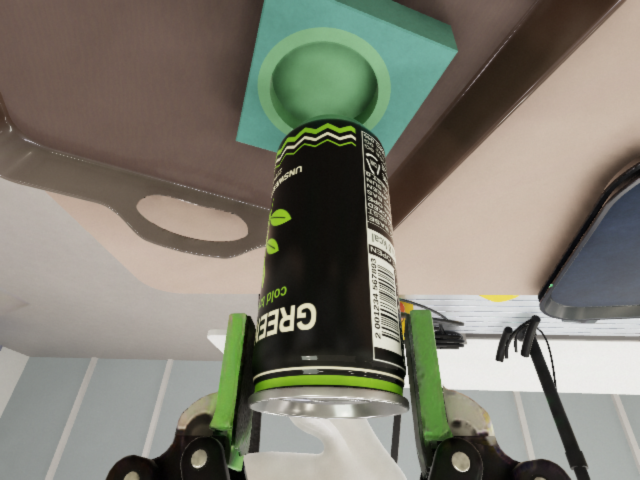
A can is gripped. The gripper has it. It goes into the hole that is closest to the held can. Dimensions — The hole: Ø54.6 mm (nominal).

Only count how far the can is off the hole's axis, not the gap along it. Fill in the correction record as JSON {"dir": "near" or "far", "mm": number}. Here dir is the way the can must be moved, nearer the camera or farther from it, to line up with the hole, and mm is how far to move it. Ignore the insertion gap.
{"dir": "near", "mm": 12.9}
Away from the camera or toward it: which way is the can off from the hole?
away
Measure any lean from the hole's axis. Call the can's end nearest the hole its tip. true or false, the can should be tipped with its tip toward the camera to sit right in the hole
false
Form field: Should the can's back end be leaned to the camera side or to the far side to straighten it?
The back end should be leaned 2° to the camera side.
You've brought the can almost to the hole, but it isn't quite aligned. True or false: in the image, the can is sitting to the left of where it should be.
False
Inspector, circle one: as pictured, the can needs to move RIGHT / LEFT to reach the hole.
Left
